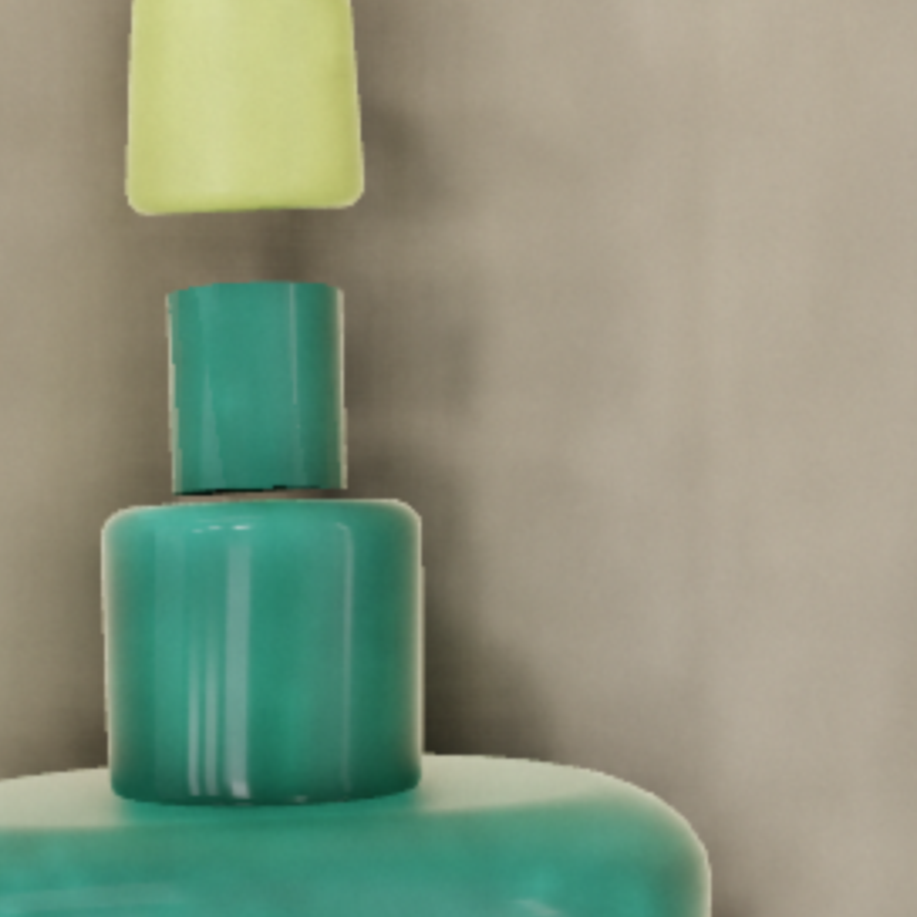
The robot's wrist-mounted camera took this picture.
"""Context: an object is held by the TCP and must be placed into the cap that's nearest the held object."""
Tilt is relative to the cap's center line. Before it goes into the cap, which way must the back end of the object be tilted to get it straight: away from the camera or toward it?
The back end must be tilted 10.6° away from the camera.
